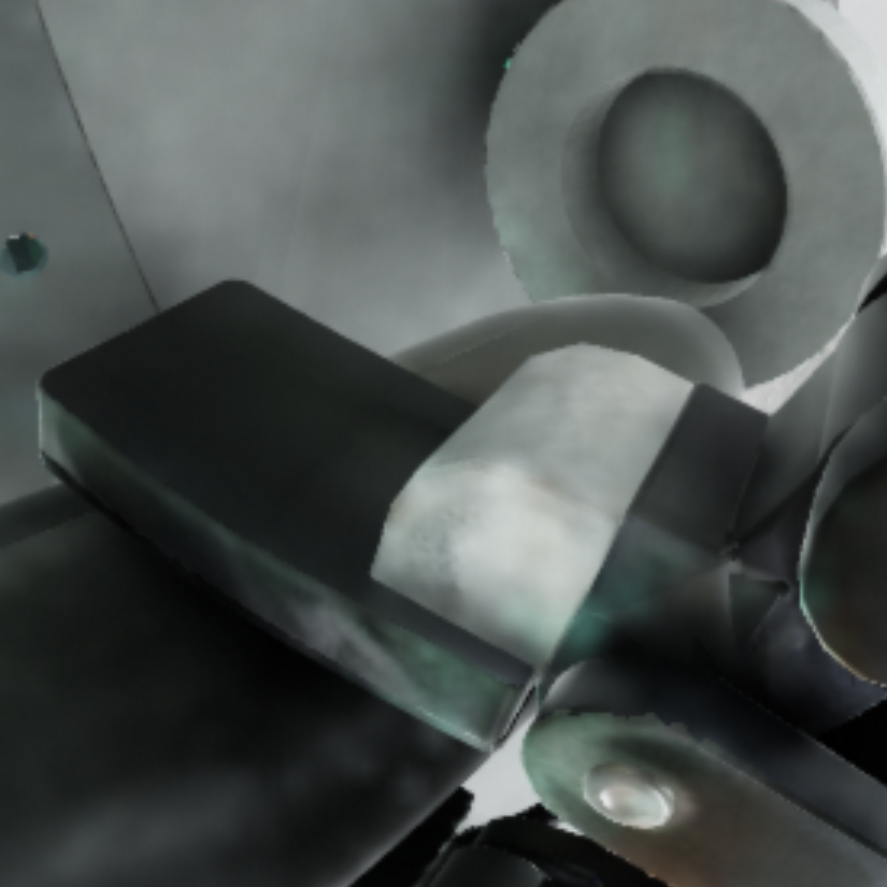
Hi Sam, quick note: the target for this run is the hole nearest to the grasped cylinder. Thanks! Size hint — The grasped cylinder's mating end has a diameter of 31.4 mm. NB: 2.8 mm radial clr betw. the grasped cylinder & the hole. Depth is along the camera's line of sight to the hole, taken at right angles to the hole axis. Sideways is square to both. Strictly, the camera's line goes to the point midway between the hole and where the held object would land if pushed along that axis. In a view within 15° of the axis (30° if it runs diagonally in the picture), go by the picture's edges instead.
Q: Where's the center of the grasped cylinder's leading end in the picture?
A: [669, 376]
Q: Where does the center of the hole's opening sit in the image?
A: [667, 191]
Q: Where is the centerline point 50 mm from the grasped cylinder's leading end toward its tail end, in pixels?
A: [467, 519]
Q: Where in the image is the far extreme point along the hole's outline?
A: [590, 260]
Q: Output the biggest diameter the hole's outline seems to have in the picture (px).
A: 248 px
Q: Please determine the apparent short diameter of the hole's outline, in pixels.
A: 218 px
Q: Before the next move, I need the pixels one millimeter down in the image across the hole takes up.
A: 6.7
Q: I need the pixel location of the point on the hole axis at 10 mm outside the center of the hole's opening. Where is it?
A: [638, 207]
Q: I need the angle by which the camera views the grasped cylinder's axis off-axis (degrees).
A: 32°
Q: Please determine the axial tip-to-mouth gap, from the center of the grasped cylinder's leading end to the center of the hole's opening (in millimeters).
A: 6.0 mm
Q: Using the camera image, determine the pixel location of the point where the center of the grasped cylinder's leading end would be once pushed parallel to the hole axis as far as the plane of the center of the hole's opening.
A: [684, 361]
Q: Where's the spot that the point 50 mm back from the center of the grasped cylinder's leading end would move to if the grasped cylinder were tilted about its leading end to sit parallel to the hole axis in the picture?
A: [477, 559]
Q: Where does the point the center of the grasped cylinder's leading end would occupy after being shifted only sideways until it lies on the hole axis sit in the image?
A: [651, 200]
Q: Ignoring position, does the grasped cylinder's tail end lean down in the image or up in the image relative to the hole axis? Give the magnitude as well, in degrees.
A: up, 5°
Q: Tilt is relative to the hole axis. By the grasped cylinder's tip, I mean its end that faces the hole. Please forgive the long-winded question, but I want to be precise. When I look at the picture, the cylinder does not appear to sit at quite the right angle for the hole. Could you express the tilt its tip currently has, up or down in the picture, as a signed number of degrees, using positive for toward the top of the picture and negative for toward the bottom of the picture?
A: -5°
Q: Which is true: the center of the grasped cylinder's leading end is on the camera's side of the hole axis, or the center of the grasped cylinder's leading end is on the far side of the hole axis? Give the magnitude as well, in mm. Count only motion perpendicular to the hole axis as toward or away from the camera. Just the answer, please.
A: far side, 16.5 mm
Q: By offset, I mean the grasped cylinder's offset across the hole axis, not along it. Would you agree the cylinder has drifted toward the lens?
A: No
